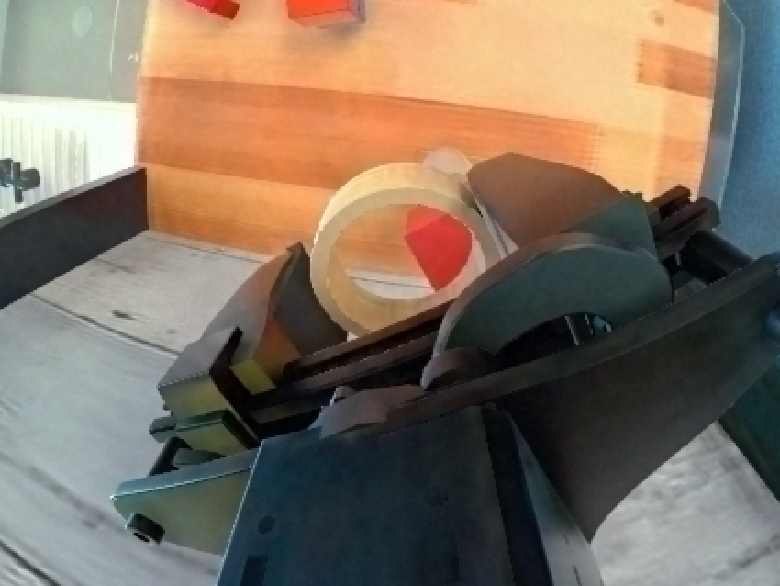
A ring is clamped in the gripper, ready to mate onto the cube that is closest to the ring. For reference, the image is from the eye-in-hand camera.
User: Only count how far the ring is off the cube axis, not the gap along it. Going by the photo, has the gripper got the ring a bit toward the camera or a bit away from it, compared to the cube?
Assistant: A bit toward the camera, 16.3 mm.
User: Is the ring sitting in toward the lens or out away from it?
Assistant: in
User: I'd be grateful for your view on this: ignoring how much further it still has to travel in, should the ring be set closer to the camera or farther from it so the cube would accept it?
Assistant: farther
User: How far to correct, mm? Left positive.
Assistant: -16.4 mm
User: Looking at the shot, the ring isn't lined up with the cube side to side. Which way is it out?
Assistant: Left
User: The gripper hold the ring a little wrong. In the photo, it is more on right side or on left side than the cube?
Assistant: Left side
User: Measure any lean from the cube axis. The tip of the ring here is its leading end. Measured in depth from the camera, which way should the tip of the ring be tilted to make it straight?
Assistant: Away from the camera
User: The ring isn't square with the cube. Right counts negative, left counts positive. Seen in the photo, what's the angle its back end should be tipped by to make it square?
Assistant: 4°
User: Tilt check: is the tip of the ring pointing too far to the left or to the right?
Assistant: left
